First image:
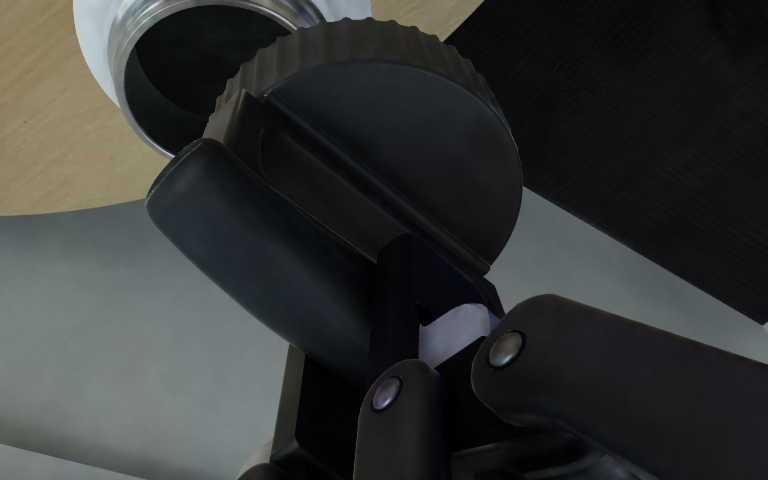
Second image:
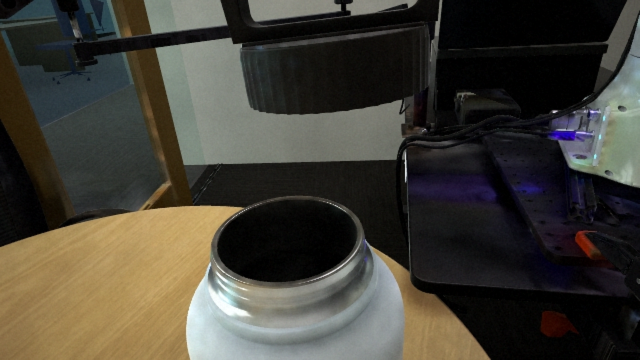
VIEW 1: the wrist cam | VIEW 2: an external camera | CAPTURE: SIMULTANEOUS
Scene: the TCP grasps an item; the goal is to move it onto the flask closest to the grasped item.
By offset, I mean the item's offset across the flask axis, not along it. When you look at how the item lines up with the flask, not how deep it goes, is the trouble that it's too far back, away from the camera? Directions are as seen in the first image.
No
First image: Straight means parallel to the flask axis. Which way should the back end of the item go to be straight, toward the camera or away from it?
Away from the camera, by 5°.
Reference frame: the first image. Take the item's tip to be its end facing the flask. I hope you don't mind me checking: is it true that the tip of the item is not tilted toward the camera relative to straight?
Yes
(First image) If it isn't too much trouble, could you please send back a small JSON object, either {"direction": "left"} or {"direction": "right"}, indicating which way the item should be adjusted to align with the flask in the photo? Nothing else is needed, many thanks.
{"direction": "left"}
